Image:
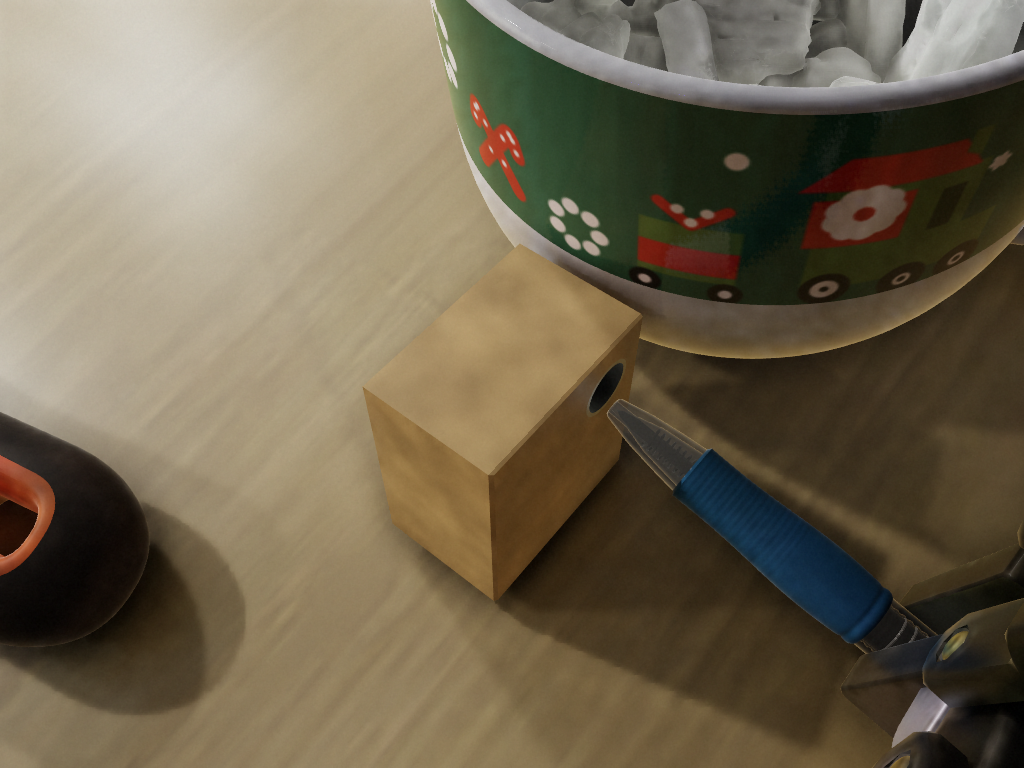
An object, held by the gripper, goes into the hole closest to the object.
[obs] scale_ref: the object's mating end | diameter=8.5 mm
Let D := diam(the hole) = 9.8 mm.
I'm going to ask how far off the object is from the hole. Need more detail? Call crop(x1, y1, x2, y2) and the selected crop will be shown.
crop(550, 360, 760, 570)
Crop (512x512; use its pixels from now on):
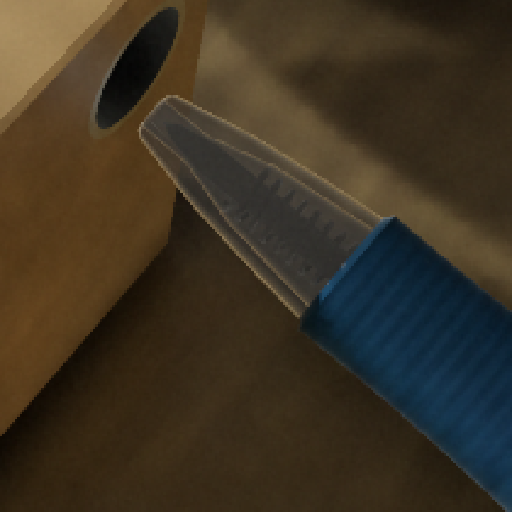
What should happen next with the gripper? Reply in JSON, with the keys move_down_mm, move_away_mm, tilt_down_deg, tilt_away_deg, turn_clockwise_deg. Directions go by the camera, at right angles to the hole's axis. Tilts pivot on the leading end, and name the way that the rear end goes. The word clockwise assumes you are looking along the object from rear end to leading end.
{"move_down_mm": -2.1, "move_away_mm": -3.4, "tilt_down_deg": -8, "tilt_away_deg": -9, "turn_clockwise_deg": 0}
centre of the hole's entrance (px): [137, 68]
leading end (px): [153, 112]
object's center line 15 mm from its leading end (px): [319, 252]
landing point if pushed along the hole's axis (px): [133, 100]
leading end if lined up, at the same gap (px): [157, 80]
